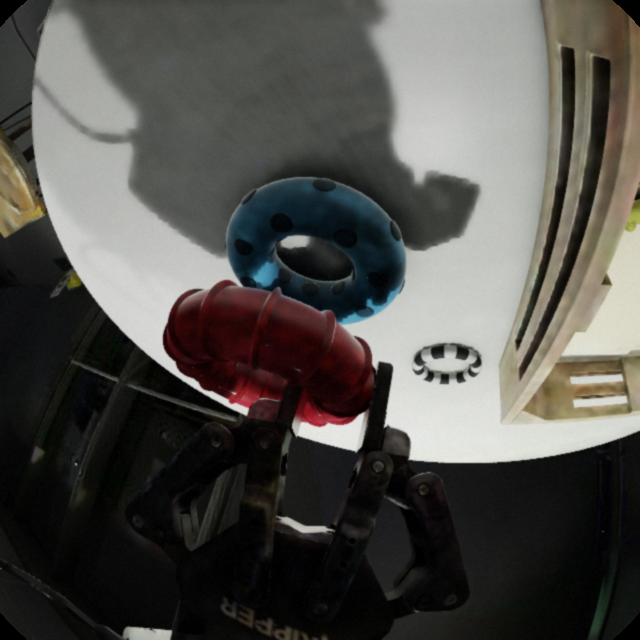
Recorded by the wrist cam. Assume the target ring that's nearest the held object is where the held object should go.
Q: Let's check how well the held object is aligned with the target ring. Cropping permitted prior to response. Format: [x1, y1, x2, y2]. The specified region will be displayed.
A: [70, 140, 430, 500]
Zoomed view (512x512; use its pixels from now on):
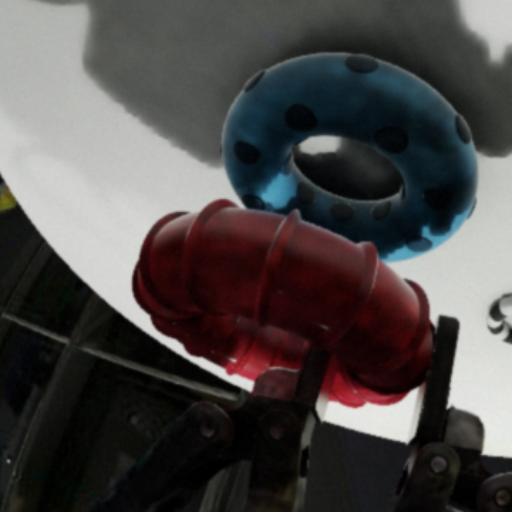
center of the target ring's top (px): (335, 202)
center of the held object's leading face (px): (294, 283)
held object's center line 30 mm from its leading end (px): (264, 366)
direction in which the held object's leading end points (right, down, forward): [0.24, -0.81, 0.54]
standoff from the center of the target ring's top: 31.0 mm
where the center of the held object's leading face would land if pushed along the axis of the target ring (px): (319, 212)
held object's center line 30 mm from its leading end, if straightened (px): (266, 367)

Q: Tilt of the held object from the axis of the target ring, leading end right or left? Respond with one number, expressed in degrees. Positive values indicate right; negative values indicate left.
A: 1

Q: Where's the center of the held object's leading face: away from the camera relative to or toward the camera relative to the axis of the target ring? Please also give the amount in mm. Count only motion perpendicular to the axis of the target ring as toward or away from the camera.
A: away, 8.9 mm
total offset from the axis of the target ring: 10.0 mm
